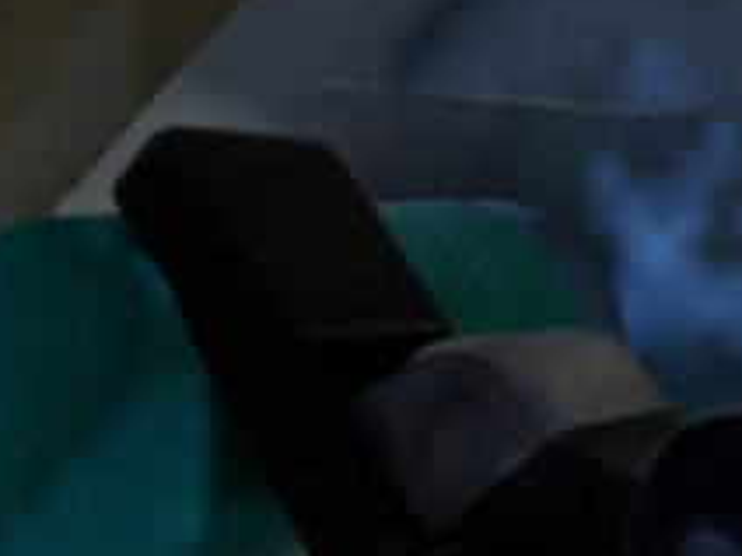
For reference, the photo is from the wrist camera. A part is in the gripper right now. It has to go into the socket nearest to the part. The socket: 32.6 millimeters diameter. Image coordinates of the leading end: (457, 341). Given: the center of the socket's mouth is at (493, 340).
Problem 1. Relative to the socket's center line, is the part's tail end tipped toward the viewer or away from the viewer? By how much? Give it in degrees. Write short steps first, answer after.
If it were straight, the part would be seen about 28° from end-on
It's seen about 31° from end-on
Its tail end leans 31 - 28 = 3° away from the viewer, so its leading end points toward the viewer
So: away, 3 deg
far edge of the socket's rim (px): (373, 366)
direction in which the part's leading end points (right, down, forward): [0.47, 0.02, 0.88]
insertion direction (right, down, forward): [0.42, 0.04, 0.91]
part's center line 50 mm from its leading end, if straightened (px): (169, 402)
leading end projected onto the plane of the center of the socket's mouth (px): (489, 334)
